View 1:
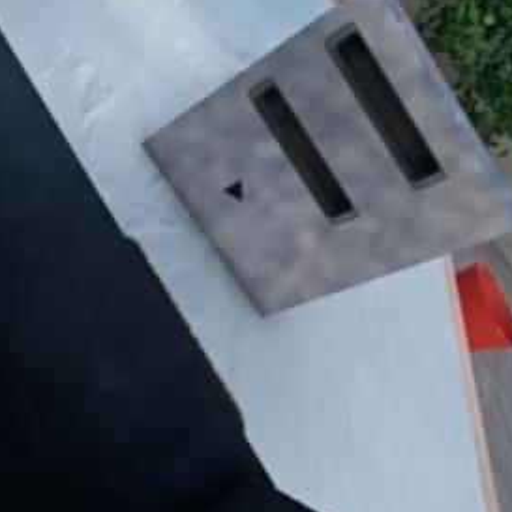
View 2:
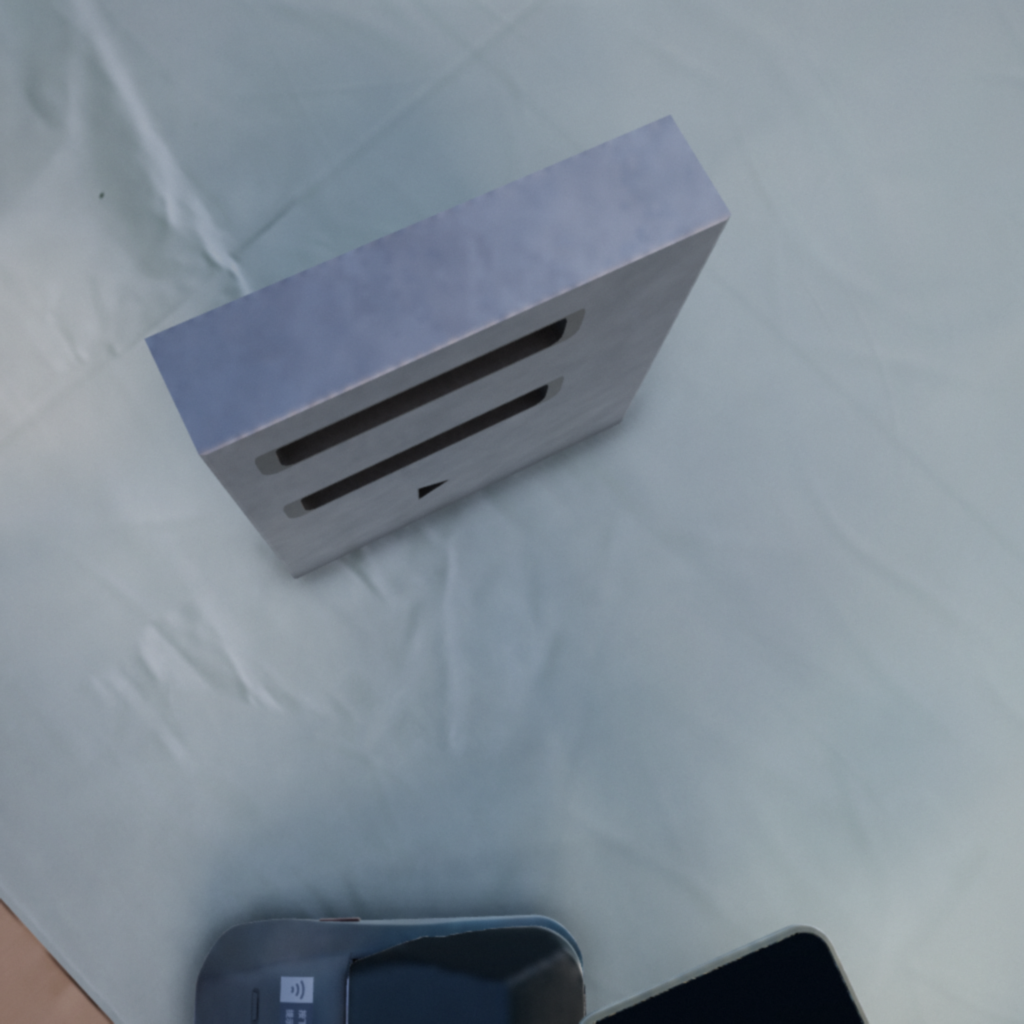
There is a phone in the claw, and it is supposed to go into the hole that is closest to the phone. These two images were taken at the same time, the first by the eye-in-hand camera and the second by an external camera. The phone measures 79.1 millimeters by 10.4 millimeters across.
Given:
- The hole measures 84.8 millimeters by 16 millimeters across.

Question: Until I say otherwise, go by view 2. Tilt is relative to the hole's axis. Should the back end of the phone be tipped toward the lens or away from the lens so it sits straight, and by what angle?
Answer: Away from the lens, 10°

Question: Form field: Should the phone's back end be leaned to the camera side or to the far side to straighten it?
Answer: The back end should be leaned 10° to the far side.

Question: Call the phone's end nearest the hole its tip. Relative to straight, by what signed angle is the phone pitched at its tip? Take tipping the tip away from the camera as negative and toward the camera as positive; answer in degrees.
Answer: -10°

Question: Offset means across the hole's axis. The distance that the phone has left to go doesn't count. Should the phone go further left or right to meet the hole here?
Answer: right

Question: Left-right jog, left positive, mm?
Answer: -1 mm

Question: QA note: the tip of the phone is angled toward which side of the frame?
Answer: Right

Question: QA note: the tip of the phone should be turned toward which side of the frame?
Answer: Left
